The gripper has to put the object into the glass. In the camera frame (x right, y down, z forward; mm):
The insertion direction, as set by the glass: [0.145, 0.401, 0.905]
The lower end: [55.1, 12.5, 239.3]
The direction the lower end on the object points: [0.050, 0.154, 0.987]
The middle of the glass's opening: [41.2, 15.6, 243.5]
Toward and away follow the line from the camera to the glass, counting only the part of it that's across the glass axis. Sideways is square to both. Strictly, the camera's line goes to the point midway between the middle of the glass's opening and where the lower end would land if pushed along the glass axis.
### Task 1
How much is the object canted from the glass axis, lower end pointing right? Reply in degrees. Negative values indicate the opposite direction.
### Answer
-7.7
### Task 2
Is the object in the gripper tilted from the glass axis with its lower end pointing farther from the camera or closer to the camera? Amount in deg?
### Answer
farther, 14.0°
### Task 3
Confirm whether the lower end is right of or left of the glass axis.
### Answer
right
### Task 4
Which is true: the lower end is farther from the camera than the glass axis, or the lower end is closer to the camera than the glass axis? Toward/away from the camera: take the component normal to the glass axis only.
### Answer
farther
